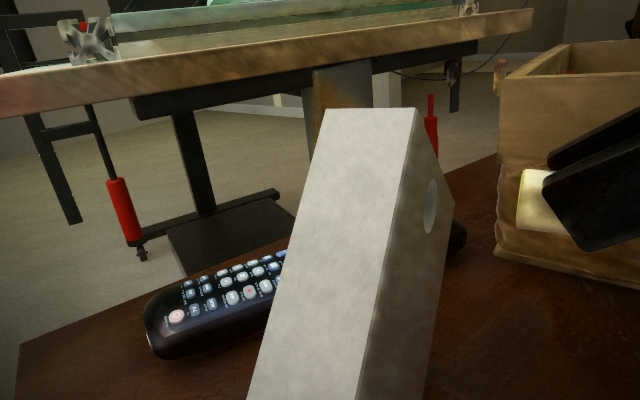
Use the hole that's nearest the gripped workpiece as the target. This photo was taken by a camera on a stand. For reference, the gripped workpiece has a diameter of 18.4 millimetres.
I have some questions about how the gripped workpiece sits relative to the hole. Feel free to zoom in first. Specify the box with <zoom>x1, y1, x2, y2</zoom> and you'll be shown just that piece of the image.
<zoom>370, 60, 600, 290</zoom>
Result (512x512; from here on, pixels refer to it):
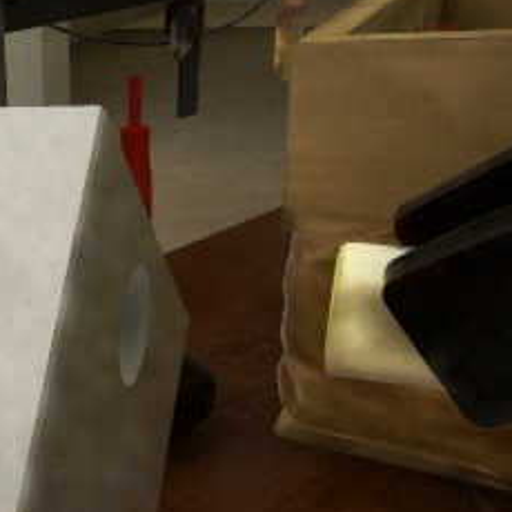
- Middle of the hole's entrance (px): (135, 325)
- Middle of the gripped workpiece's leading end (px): (330, 307)
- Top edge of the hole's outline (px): (141, 264)
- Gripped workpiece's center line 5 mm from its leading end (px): (371, 312)
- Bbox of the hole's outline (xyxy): [119, 264, 150, 385]
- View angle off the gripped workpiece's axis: 89°
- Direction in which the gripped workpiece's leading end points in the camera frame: [-0.88, -0.12, 0.47]
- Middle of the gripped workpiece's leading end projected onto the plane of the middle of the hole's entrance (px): (133, 290)
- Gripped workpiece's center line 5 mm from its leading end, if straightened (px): (371, 311)

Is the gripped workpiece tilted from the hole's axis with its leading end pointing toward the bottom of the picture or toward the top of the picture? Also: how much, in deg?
1° up

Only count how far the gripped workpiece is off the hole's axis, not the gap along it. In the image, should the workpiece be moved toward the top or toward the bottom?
Bottom

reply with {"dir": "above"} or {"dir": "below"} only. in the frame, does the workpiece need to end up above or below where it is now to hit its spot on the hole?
{"dir": "below"}

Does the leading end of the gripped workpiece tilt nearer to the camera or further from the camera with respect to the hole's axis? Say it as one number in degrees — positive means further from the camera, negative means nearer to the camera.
-1

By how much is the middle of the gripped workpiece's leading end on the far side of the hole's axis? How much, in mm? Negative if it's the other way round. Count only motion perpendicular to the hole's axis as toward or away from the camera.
-3.9

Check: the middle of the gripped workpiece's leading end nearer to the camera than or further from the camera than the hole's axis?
Nearer
